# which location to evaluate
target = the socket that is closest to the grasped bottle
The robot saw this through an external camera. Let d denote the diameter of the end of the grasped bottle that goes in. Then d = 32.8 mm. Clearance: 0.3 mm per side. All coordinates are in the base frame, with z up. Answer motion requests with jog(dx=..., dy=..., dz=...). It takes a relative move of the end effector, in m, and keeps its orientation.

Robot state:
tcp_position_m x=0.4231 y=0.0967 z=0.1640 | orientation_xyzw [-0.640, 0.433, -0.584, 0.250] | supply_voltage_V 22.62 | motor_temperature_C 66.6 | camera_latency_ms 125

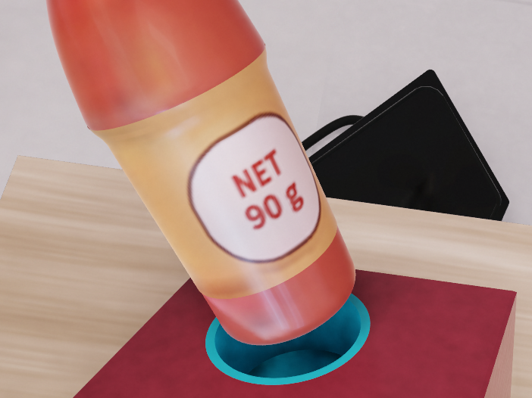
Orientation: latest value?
[-0.640, 0.433, -0.584, 0.250]
